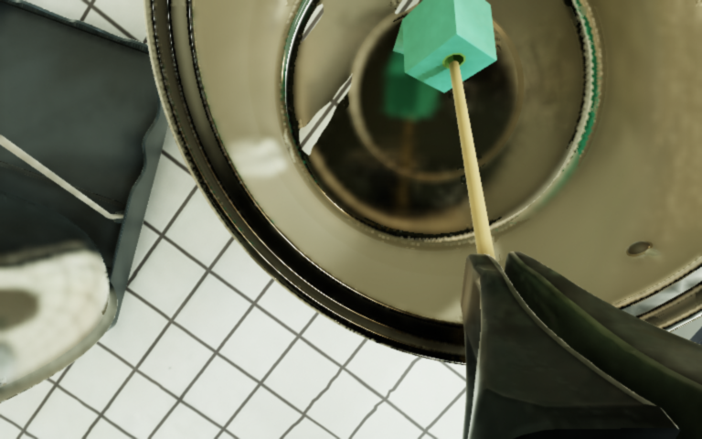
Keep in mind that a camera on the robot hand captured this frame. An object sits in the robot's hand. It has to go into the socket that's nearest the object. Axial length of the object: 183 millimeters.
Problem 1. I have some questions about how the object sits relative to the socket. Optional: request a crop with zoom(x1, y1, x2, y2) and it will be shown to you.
zoom(410, 40, 510, 140)
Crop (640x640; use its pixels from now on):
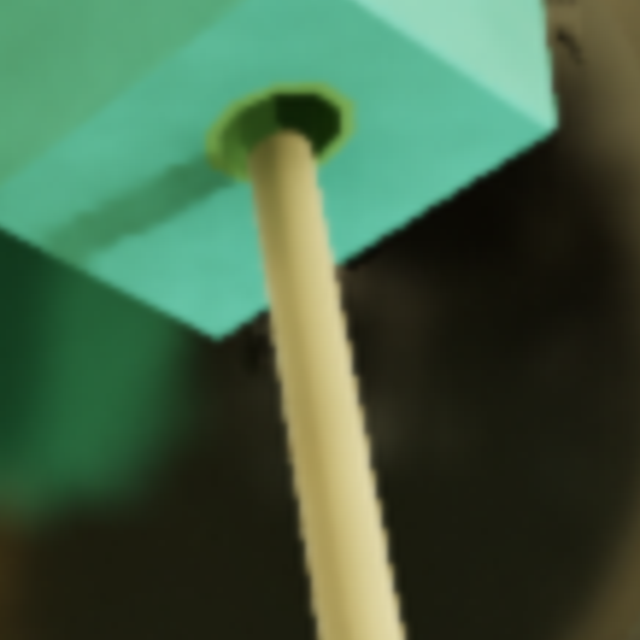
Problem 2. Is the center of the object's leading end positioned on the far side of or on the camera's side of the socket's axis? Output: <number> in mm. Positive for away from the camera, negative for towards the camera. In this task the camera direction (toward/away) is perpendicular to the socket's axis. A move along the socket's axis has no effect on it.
-0.2
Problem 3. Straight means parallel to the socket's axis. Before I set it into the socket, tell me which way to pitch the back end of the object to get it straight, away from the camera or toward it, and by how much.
Away from the camera by 10°
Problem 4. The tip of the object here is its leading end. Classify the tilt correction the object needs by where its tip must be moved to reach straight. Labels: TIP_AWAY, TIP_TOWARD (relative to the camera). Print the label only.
TIP_TOWARD
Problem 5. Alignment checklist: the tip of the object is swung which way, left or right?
left
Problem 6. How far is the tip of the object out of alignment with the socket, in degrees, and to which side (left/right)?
3 degrees, left
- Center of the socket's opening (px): (279, 133)
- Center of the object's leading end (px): (279, 157)
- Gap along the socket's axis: 2.1 mm
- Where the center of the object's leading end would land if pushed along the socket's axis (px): (277, 131)
